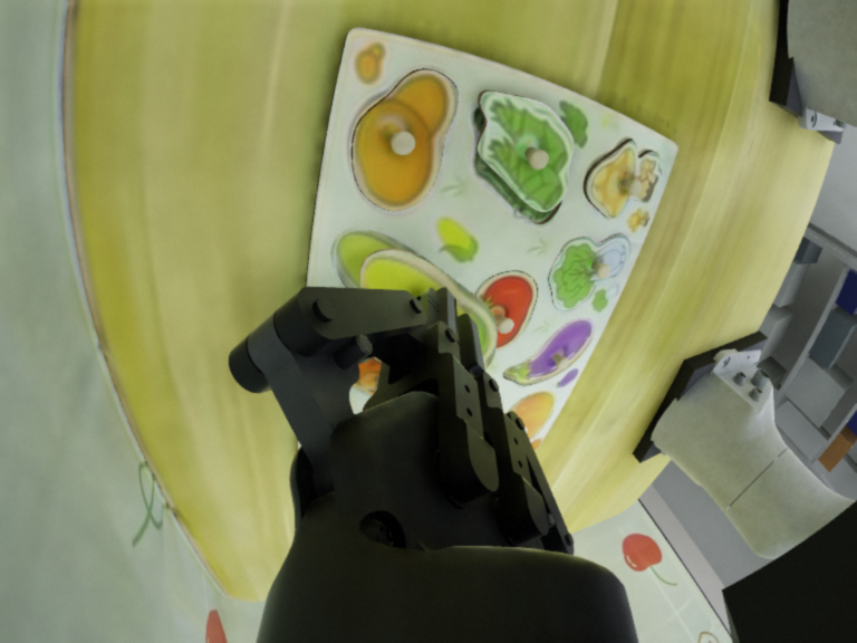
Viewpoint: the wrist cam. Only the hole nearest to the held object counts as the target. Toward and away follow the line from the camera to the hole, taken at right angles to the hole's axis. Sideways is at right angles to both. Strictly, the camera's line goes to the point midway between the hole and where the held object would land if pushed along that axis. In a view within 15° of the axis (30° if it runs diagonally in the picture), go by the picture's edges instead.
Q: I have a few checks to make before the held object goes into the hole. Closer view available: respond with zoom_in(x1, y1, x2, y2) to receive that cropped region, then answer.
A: zoom_in(260, 200, 500, 440)
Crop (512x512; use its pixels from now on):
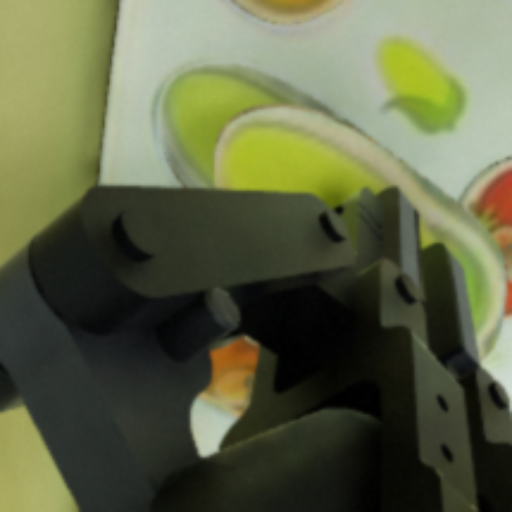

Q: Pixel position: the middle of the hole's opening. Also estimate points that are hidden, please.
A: [287, 188]

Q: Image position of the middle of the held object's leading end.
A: [360, 255]

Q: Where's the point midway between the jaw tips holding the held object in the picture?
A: [389, 266]

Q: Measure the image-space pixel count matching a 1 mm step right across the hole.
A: 3.9

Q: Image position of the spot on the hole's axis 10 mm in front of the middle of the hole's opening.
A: [297, 208]

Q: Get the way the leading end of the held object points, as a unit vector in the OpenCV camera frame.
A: [-0.19, -0.40, 0.90]

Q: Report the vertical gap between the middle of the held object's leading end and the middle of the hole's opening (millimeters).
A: 35.7 mm

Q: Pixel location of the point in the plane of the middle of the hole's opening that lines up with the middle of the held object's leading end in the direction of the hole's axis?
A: [317, 178]

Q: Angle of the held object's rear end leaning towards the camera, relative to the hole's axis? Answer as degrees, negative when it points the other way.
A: 13

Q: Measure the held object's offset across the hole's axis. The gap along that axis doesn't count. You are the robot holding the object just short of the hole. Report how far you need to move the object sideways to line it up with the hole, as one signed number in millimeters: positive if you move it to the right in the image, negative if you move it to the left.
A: -7.8 mm

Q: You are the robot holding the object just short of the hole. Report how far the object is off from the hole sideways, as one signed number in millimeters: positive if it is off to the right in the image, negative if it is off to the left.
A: +7.8 mm

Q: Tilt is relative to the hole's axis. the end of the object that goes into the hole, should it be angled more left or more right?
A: left

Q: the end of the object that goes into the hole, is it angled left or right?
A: right
